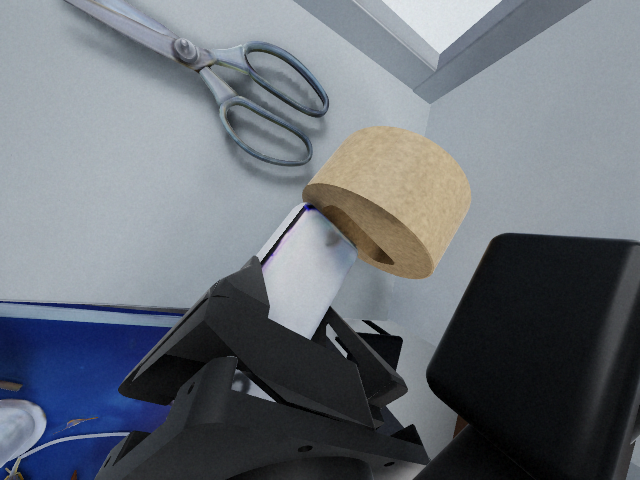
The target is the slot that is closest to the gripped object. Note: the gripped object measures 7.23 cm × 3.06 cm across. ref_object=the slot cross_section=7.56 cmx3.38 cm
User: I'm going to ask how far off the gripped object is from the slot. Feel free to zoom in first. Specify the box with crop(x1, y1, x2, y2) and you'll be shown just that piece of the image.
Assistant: crop(230, 150, 420, 340)
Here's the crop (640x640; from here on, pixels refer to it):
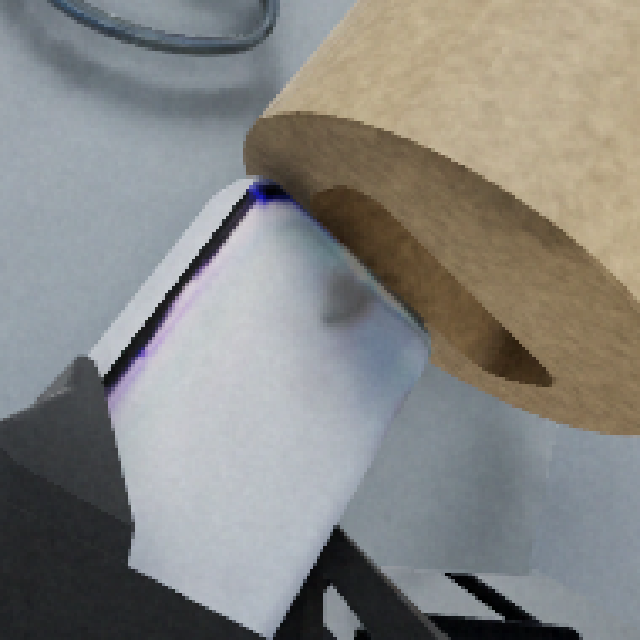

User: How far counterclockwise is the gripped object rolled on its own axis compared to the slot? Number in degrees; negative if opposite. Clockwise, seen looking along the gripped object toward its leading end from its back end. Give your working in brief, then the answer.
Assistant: Across its leading end, its midline runs from (253, 180) to (413, 330)
Matched to the slot, that would run from (251, 180) to (414, 330)
So it's rolled about 1° clockwise
=> -1

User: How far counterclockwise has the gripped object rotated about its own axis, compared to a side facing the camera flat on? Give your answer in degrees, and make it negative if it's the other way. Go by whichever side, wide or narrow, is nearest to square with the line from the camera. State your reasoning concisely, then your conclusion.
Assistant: Across its leading end, its midline runs from (253, 180) to (413, 330)
Square to the camera, that would run from (241, 195) to (434, 323)
So it's rolled about 21° clockwise
=> -21

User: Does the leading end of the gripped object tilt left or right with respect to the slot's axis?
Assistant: Left

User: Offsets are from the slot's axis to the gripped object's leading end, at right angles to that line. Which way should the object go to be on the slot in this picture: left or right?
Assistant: right

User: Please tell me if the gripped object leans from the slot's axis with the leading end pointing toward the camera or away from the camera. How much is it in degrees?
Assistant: Away, 8°

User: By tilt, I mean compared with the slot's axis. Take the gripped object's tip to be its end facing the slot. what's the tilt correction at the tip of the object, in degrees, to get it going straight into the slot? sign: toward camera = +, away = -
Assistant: +8°

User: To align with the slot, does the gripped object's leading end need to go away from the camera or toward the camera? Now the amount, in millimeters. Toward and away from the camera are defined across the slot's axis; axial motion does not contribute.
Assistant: Hard to tell from this view: somewhere between 23.0 mm toward and 13.0 mm toward. A closer look or another angle would help.

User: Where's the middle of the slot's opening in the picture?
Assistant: (431, 294)

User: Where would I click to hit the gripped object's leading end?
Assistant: (337, 259)

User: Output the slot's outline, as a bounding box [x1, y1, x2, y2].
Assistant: [309, 186, 552, 387]

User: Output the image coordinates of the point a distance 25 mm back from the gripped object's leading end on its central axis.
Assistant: (289, 332)

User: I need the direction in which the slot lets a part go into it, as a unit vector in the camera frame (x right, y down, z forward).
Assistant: [0.59, -0.78, 0.21]

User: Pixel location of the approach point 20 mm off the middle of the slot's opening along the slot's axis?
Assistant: (386, 358)

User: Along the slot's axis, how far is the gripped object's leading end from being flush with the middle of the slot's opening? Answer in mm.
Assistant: 2.1 mm

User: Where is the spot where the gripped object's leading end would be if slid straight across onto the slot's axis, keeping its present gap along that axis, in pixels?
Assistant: (427, 300)

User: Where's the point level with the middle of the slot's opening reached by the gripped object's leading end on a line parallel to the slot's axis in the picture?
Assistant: (342, 253)
